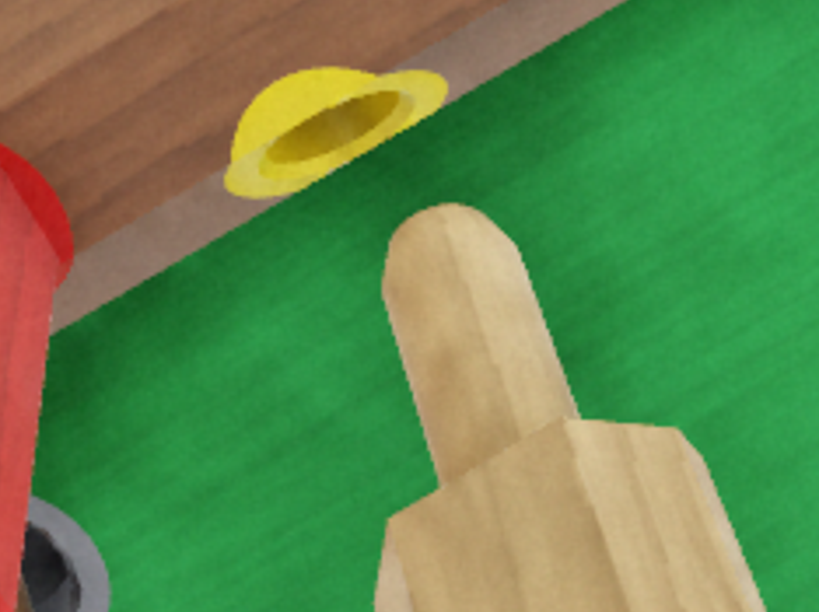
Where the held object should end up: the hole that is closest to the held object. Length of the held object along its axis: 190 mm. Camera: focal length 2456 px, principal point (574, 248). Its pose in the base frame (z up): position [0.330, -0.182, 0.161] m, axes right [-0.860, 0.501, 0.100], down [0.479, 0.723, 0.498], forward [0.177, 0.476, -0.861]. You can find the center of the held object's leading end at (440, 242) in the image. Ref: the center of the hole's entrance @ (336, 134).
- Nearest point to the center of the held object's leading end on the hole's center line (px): (398, 263)

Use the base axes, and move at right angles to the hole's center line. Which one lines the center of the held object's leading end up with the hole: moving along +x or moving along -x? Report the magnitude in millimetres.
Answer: 2.6 mm +x
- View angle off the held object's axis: 43.7°
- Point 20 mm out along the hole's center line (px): (484, 442)
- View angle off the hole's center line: 71.5°

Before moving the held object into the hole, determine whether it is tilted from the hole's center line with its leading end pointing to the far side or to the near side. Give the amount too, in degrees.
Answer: 31.3° to the far side

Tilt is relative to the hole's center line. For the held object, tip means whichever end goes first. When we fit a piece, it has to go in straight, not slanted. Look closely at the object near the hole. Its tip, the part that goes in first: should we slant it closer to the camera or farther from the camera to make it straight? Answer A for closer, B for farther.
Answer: A
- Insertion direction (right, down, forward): [-0.43, -0.87, 0.24]
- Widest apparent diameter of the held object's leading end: 123 px
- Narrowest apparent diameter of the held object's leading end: 89 px

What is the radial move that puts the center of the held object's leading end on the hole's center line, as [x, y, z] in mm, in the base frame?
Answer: [2.6, -0.3, 0.3]

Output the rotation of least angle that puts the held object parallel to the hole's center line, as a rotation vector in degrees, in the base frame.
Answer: [-32, 1, -1]
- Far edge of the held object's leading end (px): (456, 283)

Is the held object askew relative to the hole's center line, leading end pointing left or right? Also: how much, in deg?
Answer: 5.4° right
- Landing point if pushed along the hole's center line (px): (377, 113)
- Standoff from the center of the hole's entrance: 8.6 mm
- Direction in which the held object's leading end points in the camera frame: [-0.26, -0.66, 0.71]
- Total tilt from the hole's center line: 31.7°
